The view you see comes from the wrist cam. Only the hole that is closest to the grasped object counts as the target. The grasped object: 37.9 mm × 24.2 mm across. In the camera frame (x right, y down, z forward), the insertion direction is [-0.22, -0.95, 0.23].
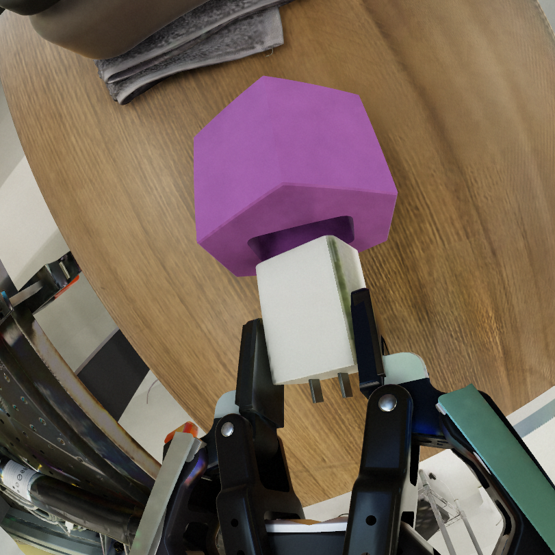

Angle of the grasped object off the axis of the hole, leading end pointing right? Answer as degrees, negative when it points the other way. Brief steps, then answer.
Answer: Leading end at (306, 257)
50 mm back along its center line: (328, 381)
If it were straight, that would be at (333, 380)
The difference has a component of 5.1 px left
At about 2.71 px/mm, that's 5.1 / 2.71 = 1.9 mm
Its rear end leans asin(1.9 / 50) = 2° that way, so its leading end points right
=> +2

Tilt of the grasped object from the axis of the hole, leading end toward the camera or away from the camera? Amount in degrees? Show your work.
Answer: If it were straight, the grasped object would be seen about 69° from end-on
It's seen about 63° from end-on
Its rear end leans 69 - 63 = 6° toward the camera, so its leading end points away from the camera
=> 6° away

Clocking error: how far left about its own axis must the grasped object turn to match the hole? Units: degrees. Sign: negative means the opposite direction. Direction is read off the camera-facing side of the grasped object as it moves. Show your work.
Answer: Across its leading end, its midline runs from (270, 274) to (346, 240)
Matched to the hole, that would run from (261, 267) to (351, 248)
So it's rolled about 25° left
=> -25

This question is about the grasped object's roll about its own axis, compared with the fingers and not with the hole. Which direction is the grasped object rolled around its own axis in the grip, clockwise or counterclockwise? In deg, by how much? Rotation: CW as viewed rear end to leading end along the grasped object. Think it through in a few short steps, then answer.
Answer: Across its leading end, its midline runs from (270, 274) to (346, 240)
Square in the fingers, that would run from (265, 271) to (350, 243)
So it's rolled about 12° counterclockwise
=> 12° counterclockwise

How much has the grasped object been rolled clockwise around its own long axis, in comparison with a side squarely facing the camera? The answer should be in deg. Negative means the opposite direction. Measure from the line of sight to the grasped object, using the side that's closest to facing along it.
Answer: -29

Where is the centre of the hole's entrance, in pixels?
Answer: (304, 240)

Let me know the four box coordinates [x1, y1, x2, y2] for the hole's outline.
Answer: [244, 212, 354, 264]

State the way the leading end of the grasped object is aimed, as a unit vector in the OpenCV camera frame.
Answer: [-0.18, -0.92, 0.33]

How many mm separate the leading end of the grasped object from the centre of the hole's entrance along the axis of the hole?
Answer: 7.7 mm

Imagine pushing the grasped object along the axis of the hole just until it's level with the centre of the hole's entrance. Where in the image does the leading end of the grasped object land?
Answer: (302, 241)

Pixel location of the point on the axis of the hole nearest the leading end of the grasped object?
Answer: (307, 257)
